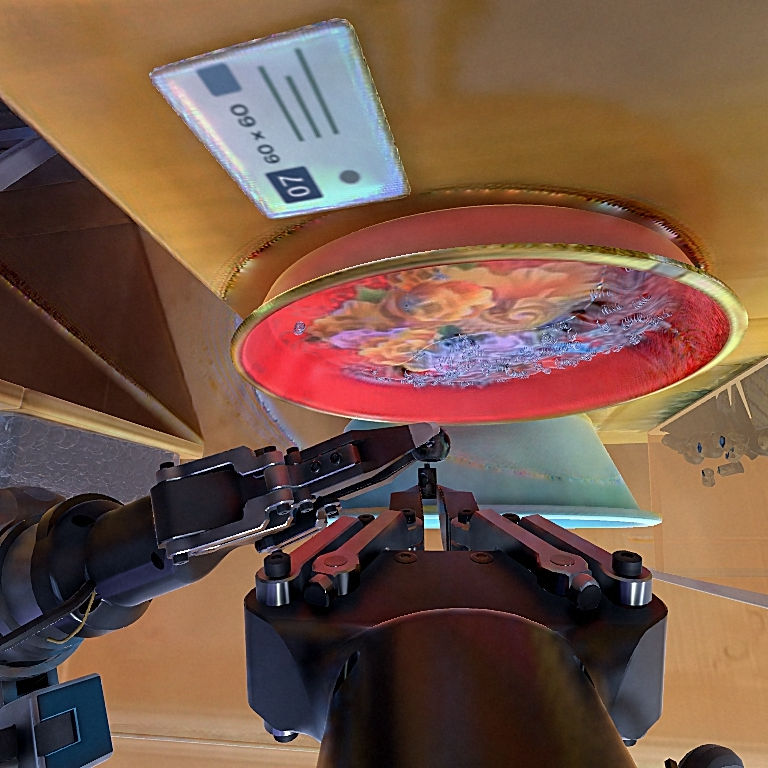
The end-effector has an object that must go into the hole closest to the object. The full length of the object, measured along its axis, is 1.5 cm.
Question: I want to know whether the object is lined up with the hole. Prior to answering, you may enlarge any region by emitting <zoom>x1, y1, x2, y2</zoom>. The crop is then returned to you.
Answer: <zoom>370, 420, 470, 520</zoom>
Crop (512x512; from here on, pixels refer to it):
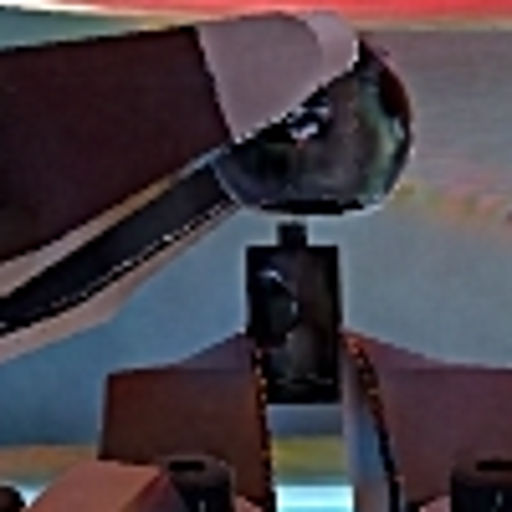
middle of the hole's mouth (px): (311,207)
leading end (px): (291,222)
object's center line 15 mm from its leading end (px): (296,399)
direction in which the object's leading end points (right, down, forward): [-0.01, -0.98, 0.20]
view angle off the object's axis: 87°
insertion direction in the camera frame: [0.00, -0.96, 0.29]
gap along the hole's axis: 1.0 mm
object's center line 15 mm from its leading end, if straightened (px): (296,398)
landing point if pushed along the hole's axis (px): (291,211)
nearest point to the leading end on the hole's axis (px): (311,218)

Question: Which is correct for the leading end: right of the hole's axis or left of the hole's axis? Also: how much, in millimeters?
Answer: left, 1.7 mm

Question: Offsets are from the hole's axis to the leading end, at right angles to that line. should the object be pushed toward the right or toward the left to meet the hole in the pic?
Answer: toward the right

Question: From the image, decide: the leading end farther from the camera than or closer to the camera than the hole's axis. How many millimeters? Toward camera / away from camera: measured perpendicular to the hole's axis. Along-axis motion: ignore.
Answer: Hard to tell from this view: probably between 4.0 mm closer and 10.0 mm farther. A closer look or another angle would help.

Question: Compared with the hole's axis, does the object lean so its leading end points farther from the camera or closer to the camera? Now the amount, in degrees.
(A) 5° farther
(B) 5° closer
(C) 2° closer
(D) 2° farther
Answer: B

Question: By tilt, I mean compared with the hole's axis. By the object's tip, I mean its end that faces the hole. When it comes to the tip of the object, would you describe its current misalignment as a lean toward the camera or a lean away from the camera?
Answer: Toward
